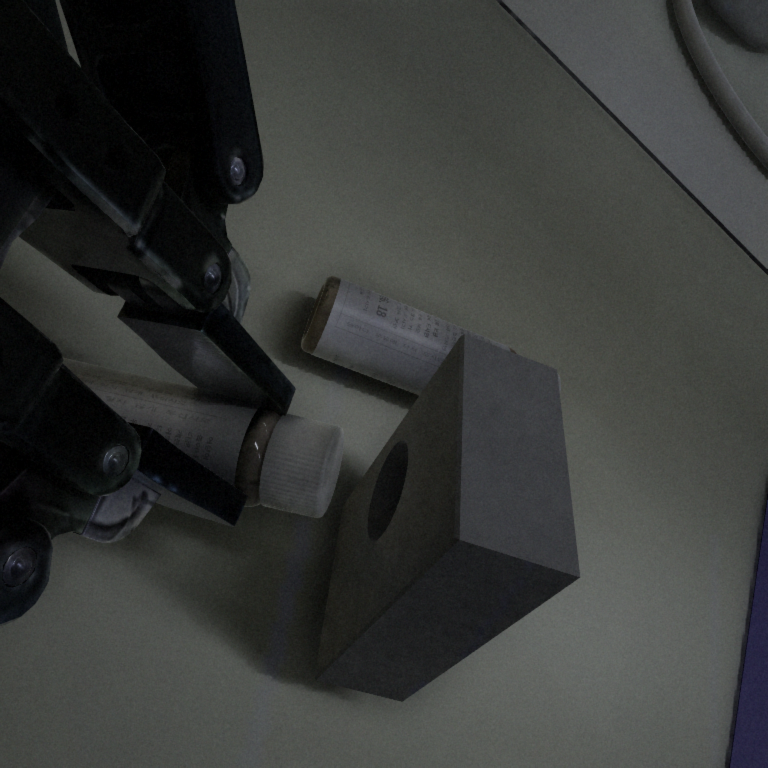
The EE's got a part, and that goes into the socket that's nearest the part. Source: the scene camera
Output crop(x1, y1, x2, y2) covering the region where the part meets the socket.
crop(120, 310, 520, 710)
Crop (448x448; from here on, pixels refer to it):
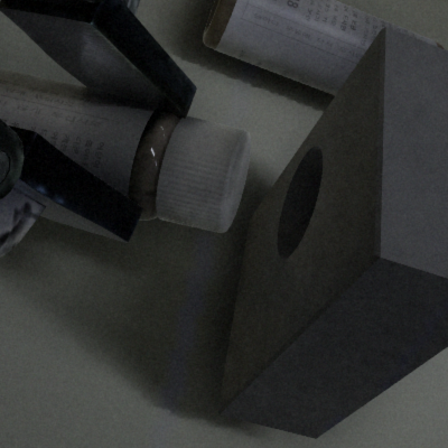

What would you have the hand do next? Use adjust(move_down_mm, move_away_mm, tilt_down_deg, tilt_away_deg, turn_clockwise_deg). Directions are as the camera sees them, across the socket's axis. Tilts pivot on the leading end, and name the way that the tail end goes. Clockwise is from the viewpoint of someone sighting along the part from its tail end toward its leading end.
adjust(0.0, -0.1, -5, -19, 0)
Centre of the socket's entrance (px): [299, 201]
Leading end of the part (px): [238, 182]
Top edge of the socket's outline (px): [316, 146]
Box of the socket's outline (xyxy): [277, 146, 322, 258]
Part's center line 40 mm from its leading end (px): [52, 139]
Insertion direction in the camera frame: [0.92, 0.33, 0.21]
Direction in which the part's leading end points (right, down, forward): [0.97, 0.21, -0.11]
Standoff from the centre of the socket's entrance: 1.33 cm
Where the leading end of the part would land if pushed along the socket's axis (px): [299, 201]
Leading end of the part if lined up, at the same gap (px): [238, 182]
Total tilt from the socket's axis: 20°
